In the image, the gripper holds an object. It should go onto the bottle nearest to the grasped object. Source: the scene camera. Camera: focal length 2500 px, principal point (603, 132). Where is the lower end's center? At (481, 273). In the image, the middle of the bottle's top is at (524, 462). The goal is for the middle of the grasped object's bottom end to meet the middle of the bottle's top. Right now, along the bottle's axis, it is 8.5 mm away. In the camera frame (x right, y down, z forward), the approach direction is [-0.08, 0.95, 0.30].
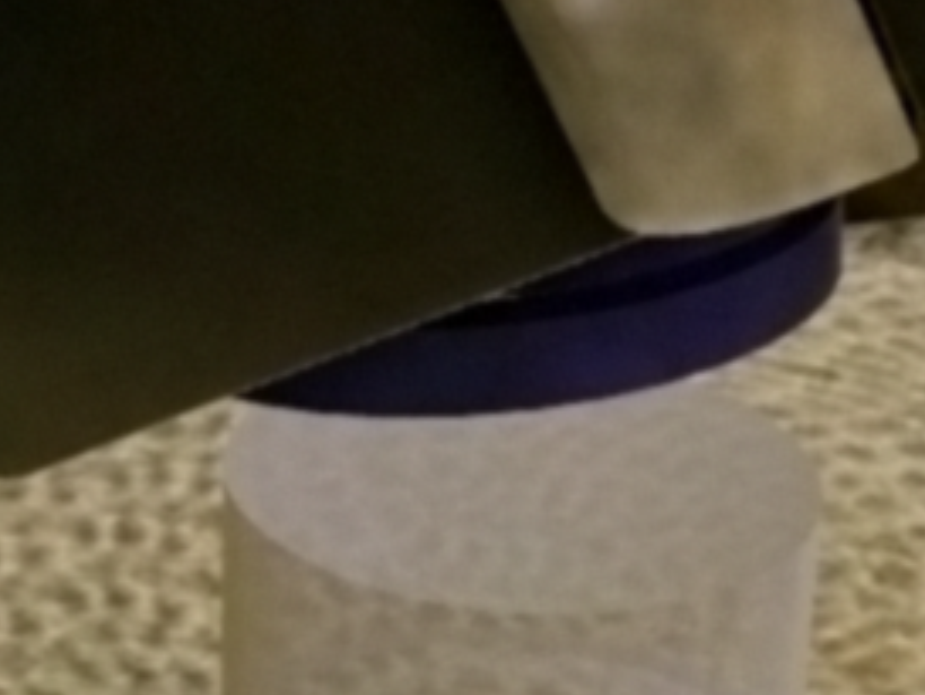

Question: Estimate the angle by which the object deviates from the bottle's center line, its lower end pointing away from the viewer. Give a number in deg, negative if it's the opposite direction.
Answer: -1
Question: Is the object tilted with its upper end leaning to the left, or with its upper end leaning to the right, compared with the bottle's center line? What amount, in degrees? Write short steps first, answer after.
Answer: Lower end at (481, 273)
10 mm back along its center line: (465, 47)
If it were straight, that would be at (497, 49)
The difference has a component of 32.8 px to the left
At about 24.1 px/mm, that's 32.8 / 24.1 = 1.4 mm
Its upper end leans asin(1.4 / 10) = 8° that way, so its lower end points to the right
Answer: left, 8°
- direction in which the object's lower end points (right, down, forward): [0.05, 0.95, 0.29]
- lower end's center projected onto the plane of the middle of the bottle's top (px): (468, 455)
